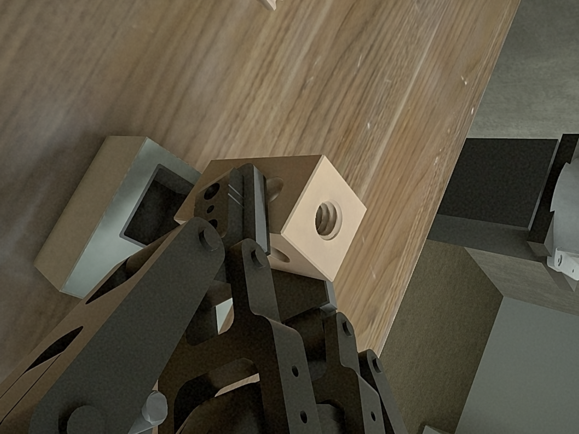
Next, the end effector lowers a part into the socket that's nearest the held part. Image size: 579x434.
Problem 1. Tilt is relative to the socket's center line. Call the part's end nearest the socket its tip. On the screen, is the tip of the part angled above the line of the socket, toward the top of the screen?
No
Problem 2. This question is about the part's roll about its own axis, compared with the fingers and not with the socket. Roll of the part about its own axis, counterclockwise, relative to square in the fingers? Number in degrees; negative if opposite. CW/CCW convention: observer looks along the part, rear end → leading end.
-1
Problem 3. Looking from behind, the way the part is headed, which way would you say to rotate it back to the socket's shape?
Counterclockwise.
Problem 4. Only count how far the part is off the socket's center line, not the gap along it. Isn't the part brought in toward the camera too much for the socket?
No
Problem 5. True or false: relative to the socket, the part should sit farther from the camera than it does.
False
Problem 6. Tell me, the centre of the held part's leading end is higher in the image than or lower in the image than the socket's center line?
Higher
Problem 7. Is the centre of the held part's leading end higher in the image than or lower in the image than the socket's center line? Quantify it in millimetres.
8 mm higher
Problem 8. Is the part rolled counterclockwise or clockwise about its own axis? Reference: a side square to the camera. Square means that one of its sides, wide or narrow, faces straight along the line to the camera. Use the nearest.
Clockwise
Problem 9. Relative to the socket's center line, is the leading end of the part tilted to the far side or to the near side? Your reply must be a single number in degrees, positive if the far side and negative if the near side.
-1
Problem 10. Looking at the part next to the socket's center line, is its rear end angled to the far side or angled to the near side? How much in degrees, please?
1° to the far side
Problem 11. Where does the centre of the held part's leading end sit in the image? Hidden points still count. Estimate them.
(217, 209)
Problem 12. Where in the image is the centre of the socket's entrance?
(172, 217)
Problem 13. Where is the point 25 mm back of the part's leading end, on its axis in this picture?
(255, 212)
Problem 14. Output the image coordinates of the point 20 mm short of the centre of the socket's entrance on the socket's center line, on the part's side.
(196, 224)
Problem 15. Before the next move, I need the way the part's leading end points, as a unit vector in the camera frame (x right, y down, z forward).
[-0.70, -0.07, 0.71]
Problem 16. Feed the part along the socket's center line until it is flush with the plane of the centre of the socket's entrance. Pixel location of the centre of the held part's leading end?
(201, 205)
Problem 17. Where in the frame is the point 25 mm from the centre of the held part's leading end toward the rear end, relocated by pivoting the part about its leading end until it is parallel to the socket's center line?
(252, 218)
